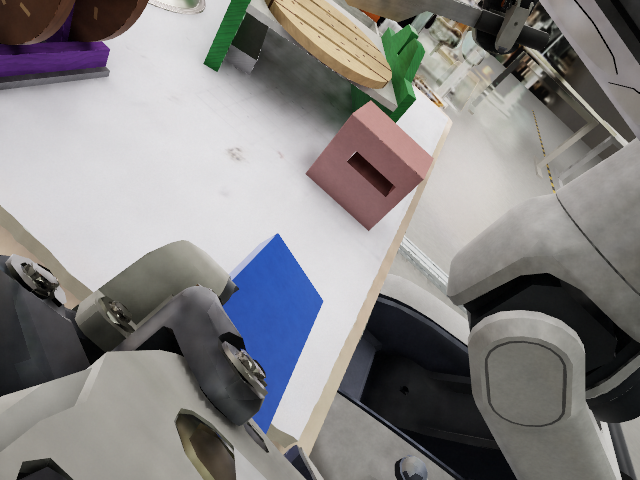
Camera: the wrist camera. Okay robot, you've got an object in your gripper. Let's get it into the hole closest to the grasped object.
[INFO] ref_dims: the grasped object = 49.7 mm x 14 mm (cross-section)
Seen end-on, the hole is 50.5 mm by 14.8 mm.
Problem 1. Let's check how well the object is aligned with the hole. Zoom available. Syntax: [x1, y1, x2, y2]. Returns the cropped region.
[210, 50, 550, 390]
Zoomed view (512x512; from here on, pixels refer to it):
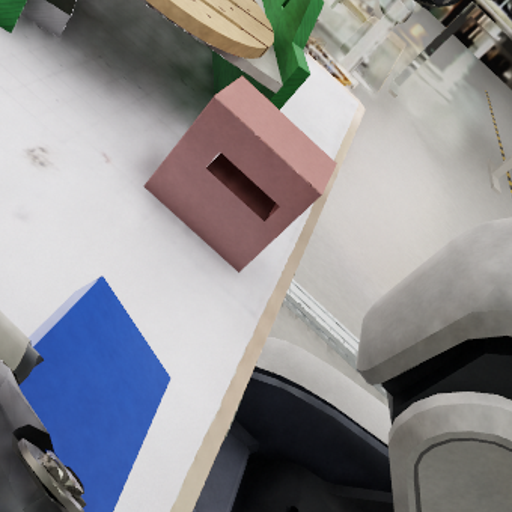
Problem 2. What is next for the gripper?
Tilt the object's rear end 9 degrees to the left and 10 degrees toward the bottom of the picture, pivoting on its leading end. Roll it 17 degrees anticlockwise, as seen from its rear end. Then slide it straight in.
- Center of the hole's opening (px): (242, 187)
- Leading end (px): (123, 335)
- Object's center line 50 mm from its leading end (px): (79, 399)
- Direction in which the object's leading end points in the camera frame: [0.22, -0.34, 0.92]
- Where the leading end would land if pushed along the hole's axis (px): (242, 186)
